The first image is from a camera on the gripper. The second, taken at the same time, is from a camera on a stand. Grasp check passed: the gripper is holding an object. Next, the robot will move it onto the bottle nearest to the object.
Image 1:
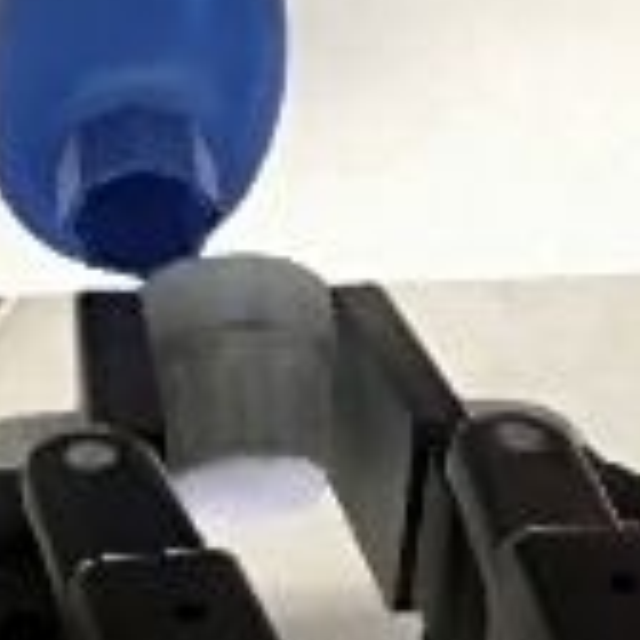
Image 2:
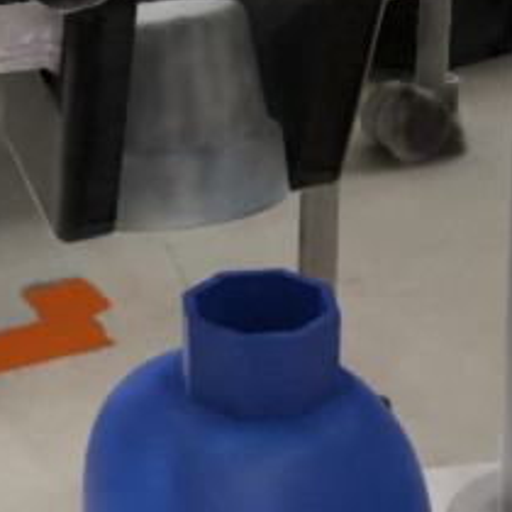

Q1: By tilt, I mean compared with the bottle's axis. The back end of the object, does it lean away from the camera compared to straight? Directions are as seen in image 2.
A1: Yes
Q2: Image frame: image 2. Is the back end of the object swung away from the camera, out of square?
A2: Yes
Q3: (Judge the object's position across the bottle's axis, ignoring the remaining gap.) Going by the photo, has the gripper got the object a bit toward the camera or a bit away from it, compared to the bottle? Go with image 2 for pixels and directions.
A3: A bit toward the camera, 2.8 mm.
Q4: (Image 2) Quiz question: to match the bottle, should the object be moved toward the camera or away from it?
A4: Away from it
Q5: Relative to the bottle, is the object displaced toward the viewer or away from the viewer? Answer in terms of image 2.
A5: Toward the viewer
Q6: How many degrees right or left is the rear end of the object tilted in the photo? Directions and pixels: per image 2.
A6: 7° left.
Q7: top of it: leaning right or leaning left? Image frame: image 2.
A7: left
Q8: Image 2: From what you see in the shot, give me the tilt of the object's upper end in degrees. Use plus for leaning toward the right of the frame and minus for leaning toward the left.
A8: -7°
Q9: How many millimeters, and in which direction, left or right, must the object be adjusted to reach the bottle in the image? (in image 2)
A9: 9.0 mm, right
